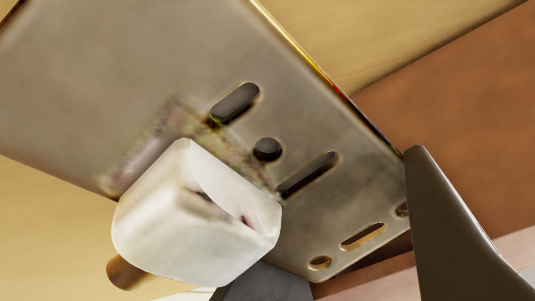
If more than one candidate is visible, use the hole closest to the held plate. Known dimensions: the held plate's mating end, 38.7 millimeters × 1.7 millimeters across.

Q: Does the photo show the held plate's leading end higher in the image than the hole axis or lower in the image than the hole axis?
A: Lower

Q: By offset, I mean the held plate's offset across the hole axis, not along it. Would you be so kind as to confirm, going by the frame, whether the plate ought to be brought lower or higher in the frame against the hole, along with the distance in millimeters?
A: Higher, 1.0 mm

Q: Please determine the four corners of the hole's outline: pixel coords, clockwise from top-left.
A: x=317, y=270, x=454, y=219, x=459, y=233, x=319, y=283

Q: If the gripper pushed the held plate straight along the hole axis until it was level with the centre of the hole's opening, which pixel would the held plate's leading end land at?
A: x=390, y=256

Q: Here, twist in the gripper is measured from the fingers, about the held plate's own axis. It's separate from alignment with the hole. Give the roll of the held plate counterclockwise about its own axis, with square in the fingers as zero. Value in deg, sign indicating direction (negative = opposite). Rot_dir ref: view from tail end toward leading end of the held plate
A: 6

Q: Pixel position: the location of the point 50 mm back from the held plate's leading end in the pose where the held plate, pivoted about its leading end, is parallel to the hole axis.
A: x=201, y=130

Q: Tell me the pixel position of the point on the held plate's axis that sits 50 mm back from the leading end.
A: x=177, y=115

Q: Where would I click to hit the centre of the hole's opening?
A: x=383, y=253

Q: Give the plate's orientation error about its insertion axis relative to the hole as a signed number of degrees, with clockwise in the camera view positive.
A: -8°

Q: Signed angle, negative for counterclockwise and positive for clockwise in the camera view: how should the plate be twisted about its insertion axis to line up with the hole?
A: 8°

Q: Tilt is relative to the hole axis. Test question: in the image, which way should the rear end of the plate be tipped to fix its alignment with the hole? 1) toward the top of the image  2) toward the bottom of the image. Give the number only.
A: 2

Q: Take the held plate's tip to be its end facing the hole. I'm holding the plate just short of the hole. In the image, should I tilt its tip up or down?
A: Up

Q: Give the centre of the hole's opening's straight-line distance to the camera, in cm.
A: 9.1 cm

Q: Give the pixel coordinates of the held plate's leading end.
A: x=377, y=247

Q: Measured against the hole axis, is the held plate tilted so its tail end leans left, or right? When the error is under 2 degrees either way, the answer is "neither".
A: Left
